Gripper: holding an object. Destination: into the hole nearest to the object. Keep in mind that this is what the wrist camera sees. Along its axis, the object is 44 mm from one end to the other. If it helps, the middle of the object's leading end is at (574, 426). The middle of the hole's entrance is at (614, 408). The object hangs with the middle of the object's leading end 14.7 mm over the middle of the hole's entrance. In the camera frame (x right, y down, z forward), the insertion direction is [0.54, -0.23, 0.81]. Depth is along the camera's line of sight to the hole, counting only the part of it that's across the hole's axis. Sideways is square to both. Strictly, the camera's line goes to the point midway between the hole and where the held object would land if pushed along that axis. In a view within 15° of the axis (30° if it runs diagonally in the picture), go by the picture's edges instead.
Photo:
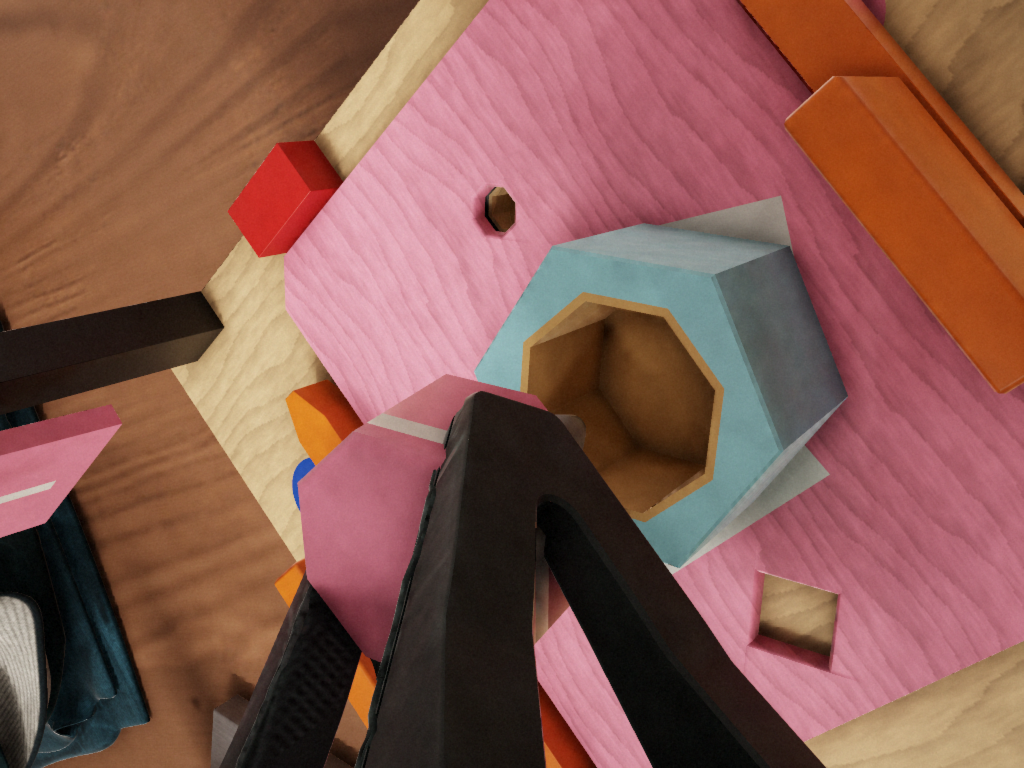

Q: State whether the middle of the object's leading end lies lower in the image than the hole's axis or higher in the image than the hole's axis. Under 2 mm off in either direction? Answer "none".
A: none
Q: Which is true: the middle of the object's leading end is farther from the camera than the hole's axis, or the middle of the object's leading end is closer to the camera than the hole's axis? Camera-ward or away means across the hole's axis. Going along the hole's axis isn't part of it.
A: Closer
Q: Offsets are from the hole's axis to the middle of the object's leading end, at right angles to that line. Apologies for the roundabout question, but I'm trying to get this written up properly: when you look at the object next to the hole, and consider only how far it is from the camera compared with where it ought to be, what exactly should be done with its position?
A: Move it farther from the camera
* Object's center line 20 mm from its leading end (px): (505, 484)
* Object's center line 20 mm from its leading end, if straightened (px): (500, 466)
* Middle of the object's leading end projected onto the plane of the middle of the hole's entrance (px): (620, 402)
